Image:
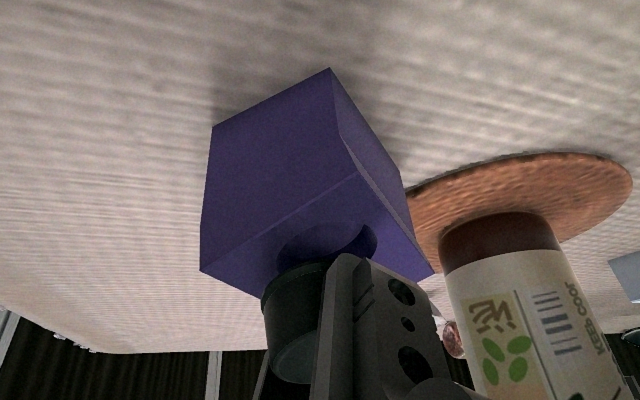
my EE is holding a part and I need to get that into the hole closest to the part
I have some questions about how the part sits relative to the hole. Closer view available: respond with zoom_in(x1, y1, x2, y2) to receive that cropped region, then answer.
zoom_in(200, 150, 430, 380)
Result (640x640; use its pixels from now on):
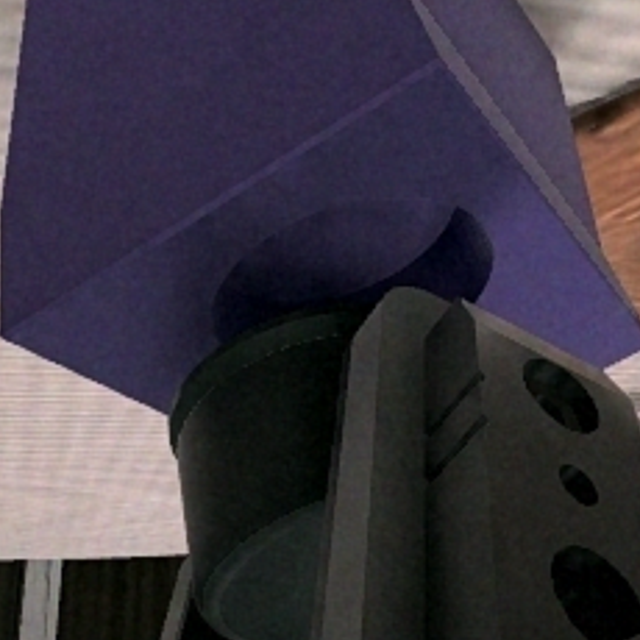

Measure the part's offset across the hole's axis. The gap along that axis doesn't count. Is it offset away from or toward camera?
Away

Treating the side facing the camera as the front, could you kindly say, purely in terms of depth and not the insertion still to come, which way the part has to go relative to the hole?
Toward the front

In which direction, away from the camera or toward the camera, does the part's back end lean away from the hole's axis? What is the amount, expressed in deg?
toward, 5.7°

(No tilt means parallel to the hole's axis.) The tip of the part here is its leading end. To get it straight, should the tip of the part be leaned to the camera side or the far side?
Lean it 5.7° to the camera side.
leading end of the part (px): [316, 403]
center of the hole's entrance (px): [356, 296]
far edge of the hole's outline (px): [373, 367]
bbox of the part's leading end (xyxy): [167, 303, 455, 488]
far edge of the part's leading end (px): [341, 475]
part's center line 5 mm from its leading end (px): [327, 446]
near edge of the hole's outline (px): [334, 206]
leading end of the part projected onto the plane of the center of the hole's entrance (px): [298, 334]
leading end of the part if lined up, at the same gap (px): [378, 364]
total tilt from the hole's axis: 5.7°
